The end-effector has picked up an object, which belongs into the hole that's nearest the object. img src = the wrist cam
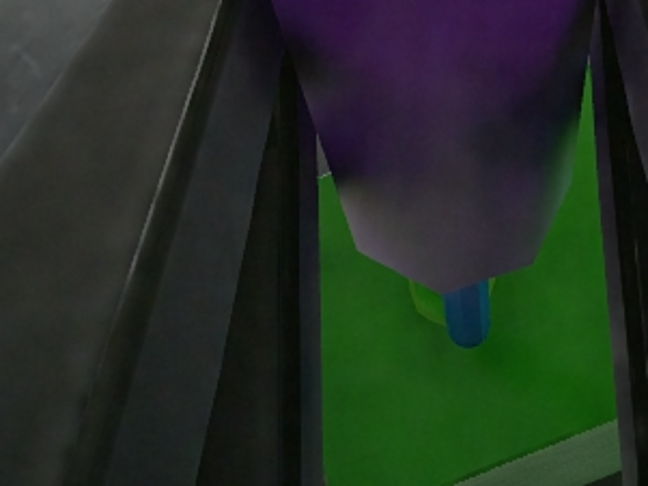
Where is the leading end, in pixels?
[468, 330]
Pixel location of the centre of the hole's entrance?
[451, 278]
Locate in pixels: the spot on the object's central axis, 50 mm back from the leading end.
[451, 164]
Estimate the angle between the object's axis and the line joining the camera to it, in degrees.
14.5°
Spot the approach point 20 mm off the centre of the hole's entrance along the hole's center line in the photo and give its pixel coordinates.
[400, 234]
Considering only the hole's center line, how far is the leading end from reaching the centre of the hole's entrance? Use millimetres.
2 mm
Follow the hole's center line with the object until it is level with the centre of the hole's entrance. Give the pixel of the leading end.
[472, 333]
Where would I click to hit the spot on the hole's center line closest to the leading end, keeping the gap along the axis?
[447, 275]
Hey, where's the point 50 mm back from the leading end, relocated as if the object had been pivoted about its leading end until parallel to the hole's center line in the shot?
[306, 204]
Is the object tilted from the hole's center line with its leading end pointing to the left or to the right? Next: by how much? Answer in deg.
Left, 13.6°
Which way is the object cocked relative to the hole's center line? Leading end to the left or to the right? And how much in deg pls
Left, 13.6°
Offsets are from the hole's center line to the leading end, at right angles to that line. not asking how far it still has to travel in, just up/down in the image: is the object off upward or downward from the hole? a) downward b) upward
a
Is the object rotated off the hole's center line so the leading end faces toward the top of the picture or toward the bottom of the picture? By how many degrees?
Down, 3.1°
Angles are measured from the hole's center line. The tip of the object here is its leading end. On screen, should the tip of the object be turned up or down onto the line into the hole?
up
